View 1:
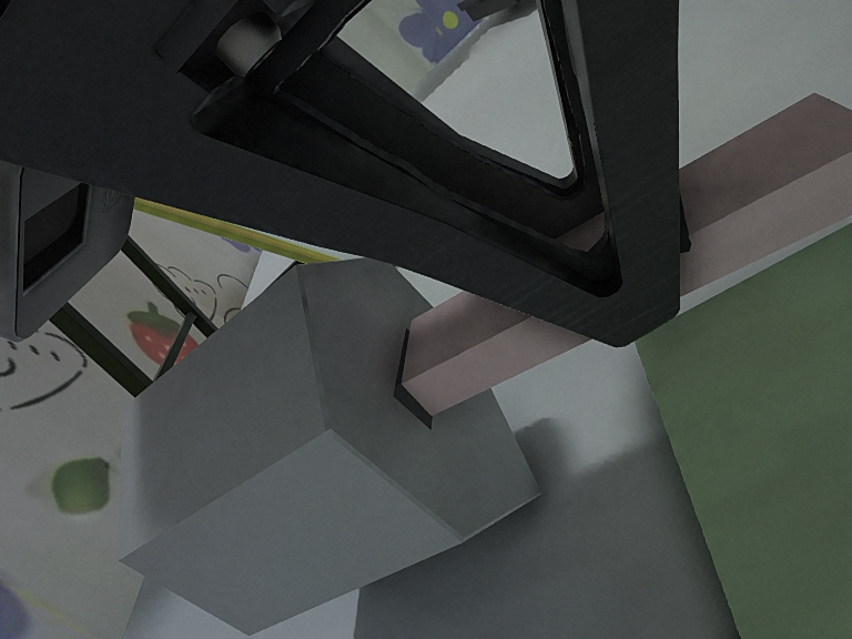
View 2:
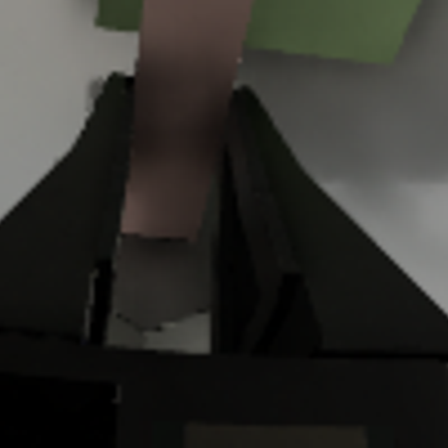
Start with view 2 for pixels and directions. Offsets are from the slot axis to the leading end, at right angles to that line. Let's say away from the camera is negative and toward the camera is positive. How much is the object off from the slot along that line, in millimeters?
+1.7 mm

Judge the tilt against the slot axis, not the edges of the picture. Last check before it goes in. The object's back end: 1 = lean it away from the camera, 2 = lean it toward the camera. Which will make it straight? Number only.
2
